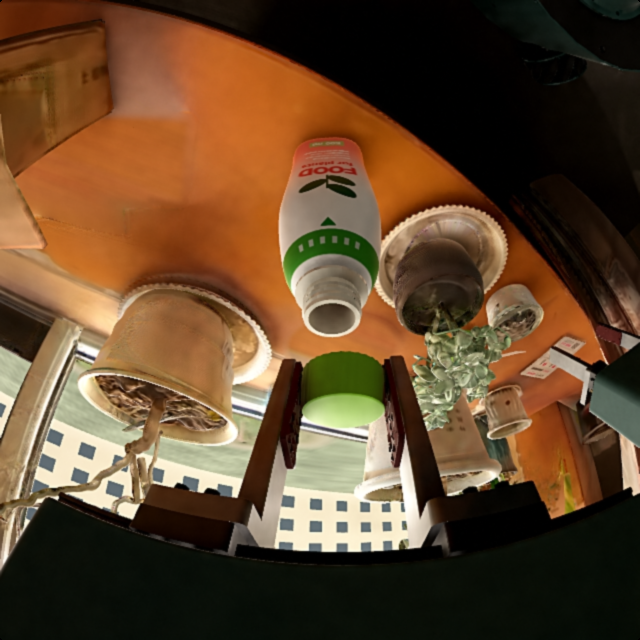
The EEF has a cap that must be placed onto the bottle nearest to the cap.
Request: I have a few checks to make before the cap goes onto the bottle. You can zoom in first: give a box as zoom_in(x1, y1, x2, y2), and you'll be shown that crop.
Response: zoom_in(270, 260, 440, 430)
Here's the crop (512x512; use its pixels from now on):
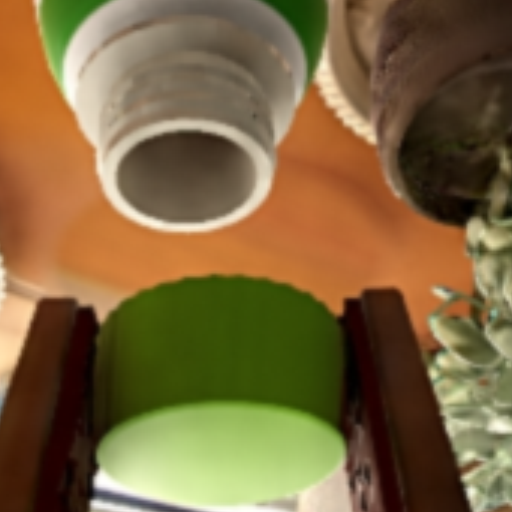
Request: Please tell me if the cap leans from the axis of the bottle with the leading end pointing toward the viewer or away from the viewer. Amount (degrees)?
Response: Away, 1.0°
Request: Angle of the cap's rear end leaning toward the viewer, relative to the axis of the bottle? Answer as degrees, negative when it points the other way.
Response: 1.0
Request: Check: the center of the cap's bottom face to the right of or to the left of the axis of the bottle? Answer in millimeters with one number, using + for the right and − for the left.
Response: 4
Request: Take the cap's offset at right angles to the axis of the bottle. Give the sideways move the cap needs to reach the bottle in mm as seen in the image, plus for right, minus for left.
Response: -4 mm
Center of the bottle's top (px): [186, 179]
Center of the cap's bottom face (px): [219, 346]
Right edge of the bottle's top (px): [273, 177]
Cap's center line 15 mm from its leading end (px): [221, 452]
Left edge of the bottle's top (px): [100, 181]
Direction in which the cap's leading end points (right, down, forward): [0.02, -0.74, 0.67]
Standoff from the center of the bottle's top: 27 mm
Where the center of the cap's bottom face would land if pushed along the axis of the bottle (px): [213, 186]
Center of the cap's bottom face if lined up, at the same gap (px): [188, 341]
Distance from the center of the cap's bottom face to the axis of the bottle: 4 mm
